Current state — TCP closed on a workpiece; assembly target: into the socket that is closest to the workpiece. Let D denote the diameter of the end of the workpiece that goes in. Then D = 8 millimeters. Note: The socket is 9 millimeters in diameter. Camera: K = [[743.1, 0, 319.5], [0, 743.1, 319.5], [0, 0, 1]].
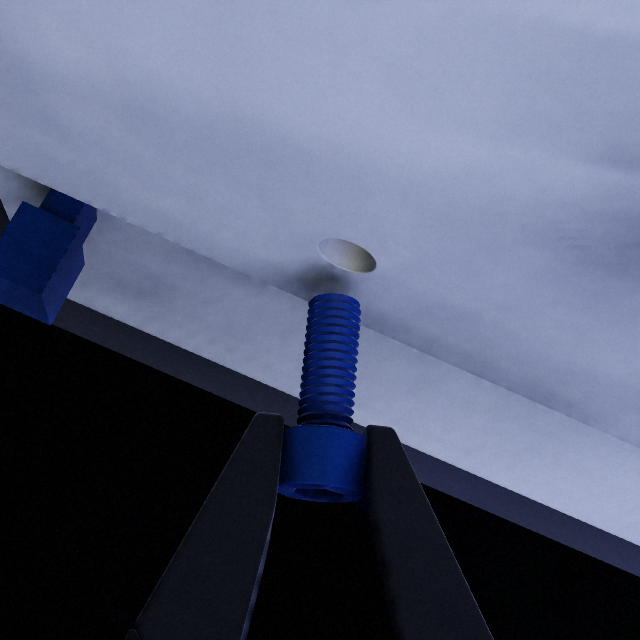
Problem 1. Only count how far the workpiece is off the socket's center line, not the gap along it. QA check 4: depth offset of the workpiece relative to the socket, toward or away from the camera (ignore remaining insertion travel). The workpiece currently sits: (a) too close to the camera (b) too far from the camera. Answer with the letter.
b
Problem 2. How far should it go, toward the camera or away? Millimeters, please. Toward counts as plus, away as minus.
+4.4 mm
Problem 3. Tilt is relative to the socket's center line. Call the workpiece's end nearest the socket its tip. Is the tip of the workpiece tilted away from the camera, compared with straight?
Yes
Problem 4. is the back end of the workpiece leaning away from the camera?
no
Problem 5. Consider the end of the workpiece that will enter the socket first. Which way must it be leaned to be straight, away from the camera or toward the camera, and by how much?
Toward the camera, 3°
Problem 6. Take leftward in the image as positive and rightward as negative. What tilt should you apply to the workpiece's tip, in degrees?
-15°
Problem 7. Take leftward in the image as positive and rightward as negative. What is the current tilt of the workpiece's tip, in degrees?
15°
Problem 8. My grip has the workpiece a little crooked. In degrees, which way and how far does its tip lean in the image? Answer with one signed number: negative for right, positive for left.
15°
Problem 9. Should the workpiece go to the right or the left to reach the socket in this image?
The left
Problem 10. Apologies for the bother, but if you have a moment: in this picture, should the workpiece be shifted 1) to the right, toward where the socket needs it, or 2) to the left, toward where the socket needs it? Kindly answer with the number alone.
2
